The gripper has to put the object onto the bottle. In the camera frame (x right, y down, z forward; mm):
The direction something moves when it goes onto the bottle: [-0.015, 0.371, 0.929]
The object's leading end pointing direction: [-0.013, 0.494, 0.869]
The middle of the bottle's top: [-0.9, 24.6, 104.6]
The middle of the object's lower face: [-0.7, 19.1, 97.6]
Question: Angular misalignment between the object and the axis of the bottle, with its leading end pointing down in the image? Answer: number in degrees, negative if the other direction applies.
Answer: +8
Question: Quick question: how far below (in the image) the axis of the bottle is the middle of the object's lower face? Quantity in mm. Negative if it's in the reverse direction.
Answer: -2.5
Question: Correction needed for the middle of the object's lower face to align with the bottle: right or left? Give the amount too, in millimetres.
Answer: left, 0.1 mm
